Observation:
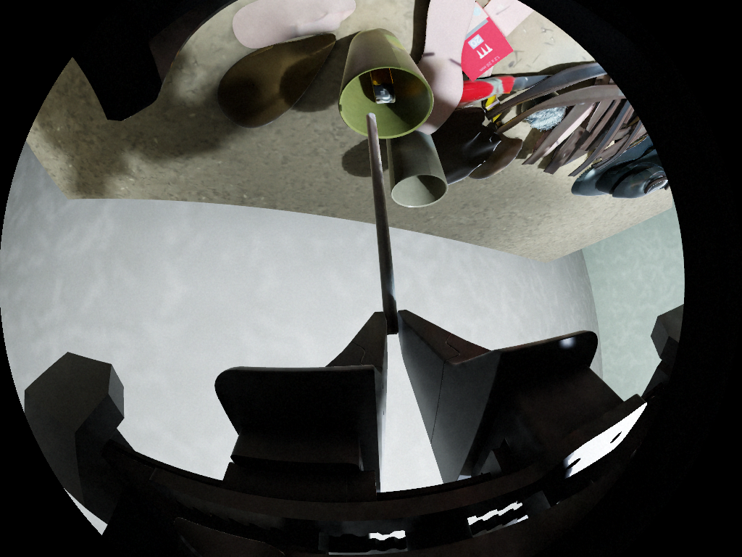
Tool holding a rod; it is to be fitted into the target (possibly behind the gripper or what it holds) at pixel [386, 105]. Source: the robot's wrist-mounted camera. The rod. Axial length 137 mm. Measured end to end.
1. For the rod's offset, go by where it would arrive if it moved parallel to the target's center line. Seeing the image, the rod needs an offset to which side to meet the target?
The right

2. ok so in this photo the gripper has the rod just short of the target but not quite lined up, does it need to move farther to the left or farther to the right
farther to the right

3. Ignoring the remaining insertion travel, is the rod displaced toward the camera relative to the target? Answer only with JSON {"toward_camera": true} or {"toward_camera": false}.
{"toward_camera": true}

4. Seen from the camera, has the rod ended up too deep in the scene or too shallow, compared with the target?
Too shallow
